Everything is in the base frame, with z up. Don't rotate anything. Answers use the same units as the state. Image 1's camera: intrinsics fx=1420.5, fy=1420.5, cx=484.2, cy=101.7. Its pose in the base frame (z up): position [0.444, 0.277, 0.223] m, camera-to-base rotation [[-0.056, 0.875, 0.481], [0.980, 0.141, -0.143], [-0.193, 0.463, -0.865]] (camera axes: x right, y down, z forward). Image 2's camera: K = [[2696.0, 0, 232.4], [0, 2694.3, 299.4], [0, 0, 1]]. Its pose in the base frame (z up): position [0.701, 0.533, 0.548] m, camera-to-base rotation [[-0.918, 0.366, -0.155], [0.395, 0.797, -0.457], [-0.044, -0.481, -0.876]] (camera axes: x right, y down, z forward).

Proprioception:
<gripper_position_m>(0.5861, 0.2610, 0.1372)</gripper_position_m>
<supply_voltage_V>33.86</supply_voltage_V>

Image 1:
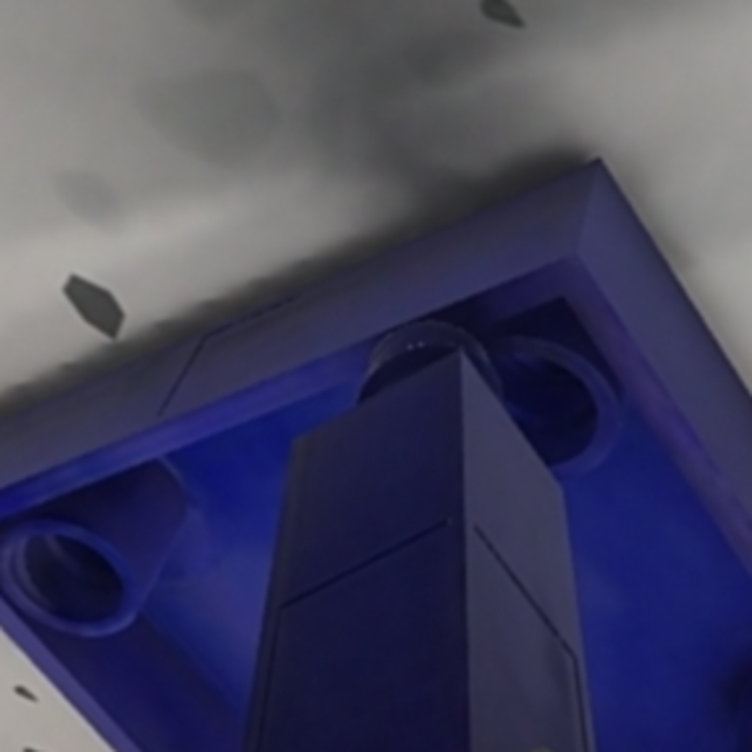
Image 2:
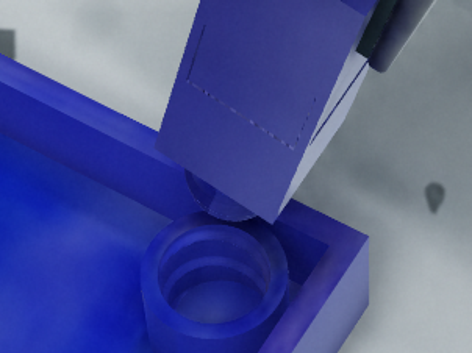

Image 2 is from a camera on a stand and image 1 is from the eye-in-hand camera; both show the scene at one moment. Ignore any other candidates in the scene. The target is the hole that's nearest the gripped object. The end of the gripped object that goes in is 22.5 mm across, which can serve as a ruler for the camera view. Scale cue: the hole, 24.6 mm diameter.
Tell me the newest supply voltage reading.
33.86 V
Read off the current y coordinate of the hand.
0.2610
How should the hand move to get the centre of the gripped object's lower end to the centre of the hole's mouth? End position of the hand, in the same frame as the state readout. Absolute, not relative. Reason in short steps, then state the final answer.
Now at (0.5861, 0.2610, 0.1372)
Move by (0.0116, 0.0162, -0.0078)
x: 0.5861 + 0.0116 = 0.5977
y: 0.2610 + 0.0162 = 0.2772
z: 0.1372 - 0.0078 = 0.1294
Answer: (0.5977, 0.2772, 0.1294)
